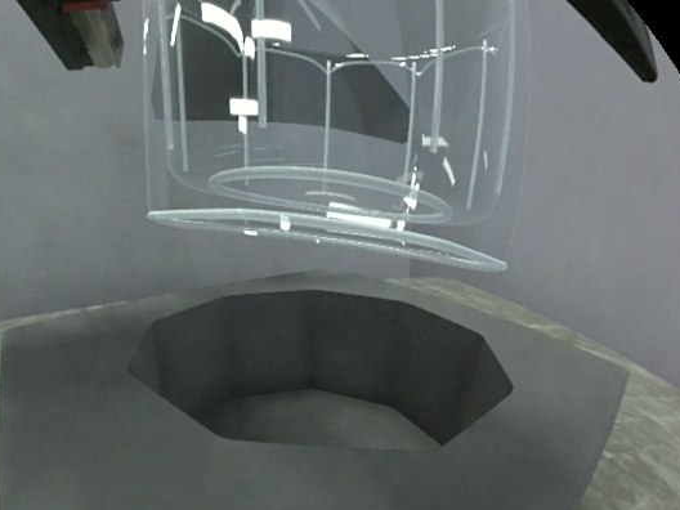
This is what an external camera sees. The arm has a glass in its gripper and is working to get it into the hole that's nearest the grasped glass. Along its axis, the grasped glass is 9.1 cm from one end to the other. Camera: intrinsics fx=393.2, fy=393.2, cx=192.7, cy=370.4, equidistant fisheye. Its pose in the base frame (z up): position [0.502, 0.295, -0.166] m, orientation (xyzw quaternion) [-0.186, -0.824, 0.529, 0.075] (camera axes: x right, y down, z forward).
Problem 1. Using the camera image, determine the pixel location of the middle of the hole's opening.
(322,336)

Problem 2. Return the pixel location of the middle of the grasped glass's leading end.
(326,241)

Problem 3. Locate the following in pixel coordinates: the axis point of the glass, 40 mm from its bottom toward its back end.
(336,44)

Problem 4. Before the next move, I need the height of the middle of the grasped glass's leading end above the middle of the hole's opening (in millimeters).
18 mm

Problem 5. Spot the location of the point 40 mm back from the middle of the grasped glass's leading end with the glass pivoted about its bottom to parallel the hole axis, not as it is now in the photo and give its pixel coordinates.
(313,30)

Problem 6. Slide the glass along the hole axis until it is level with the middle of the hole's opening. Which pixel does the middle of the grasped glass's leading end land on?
(323,335)

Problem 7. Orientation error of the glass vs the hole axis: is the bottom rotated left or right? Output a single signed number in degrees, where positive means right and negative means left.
-6

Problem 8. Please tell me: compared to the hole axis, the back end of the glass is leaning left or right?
Right

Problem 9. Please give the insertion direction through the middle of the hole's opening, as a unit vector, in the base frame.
[0.00, 0.00, -1.00]

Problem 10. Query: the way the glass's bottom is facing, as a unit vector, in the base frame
[0.17, 0.04, -0.98]

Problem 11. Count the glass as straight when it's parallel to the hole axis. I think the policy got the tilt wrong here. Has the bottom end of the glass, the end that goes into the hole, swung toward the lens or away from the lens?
toward

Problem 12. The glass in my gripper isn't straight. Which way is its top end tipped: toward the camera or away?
Away from the camera.

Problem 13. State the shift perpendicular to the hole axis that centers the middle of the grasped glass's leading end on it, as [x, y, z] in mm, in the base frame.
[0.7, 0.3, 0.0]

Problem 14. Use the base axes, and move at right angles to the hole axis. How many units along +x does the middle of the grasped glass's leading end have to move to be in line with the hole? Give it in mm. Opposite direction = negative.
1
